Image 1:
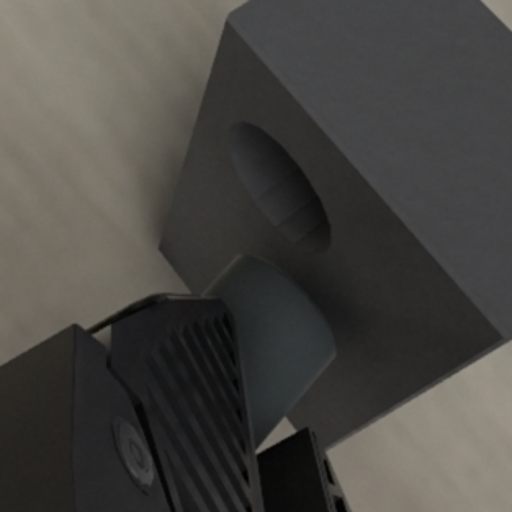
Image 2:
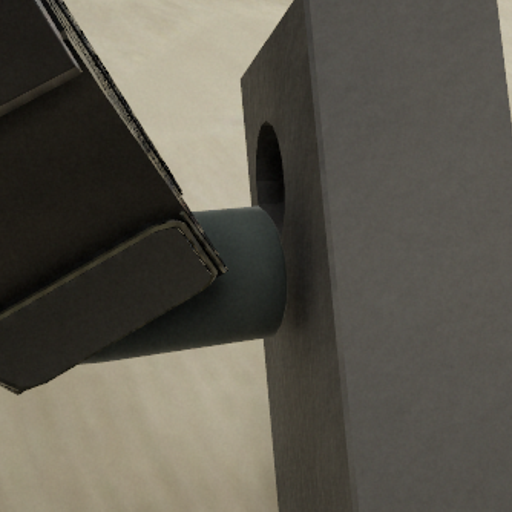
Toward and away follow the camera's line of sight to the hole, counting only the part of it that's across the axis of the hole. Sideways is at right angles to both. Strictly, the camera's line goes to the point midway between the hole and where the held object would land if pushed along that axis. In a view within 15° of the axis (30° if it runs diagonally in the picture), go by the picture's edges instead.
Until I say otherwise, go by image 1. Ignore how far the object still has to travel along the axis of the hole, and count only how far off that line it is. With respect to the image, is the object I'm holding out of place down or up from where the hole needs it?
down
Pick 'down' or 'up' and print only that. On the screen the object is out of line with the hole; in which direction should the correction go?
up
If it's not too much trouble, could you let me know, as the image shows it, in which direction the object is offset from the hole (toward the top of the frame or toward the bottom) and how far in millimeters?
Toward the bottom of the frame, 12 mm
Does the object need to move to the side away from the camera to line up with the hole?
No
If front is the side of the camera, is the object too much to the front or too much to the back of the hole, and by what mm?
Too much to the back, 12 mm.
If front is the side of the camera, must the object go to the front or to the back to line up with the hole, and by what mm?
To the front, 12 mm.
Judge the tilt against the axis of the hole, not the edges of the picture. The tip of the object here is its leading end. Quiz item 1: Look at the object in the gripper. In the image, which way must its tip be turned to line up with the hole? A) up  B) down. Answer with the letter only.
B
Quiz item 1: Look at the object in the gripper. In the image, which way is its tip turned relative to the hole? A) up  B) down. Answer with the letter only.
A
